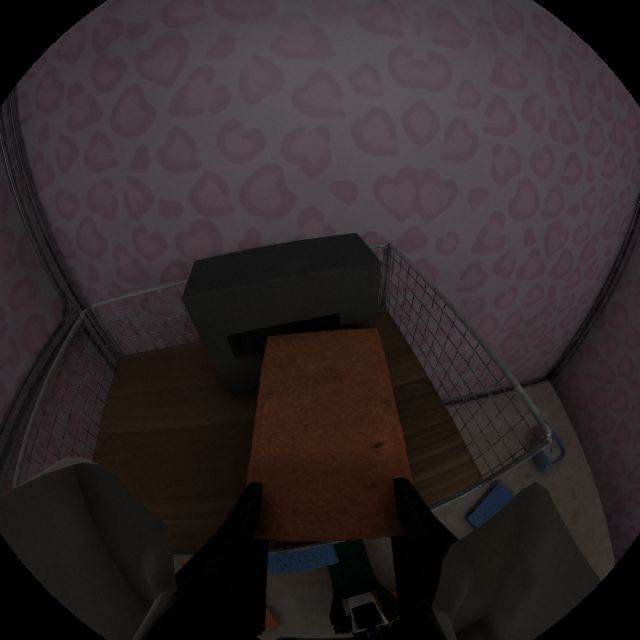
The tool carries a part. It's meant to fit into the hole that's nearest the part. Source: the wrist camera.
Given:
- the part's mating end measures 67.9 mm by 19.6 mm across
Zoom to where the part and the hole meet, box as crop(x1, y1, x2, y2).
crop(150, 260, 480, 590)
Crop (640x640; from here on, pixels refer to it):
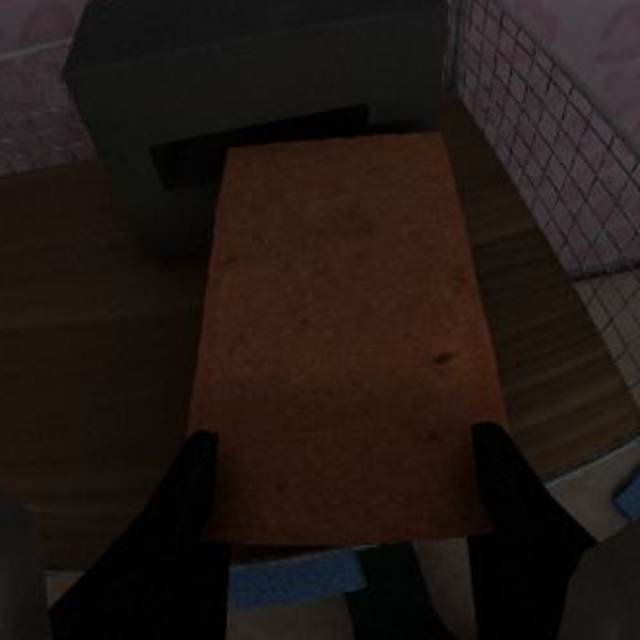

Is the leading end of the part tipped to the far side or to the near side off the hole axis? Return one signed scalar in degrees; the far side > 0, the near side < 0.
2

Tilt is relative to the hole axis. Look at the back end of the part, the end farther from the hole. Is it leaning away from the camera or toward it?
Toward it

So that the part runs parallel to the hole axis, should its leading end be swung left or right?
Left

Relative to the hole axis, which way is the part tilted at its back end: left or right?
Left

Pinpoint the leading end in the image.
(334, 155)

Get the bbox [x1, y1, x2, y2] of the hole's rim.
[145, 103, 368, 192]

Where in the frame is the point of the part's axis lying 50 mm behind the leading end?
(339, 292)

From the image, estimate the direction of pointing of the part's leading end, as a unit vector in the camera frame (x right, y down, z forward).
[-0.02, -0.65, 0.76]

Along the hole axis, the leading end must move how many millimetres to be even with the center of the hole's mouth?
7 mm

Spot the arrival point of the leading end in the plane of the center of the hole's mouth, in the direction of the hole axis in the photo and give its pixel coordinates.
(329, 139)
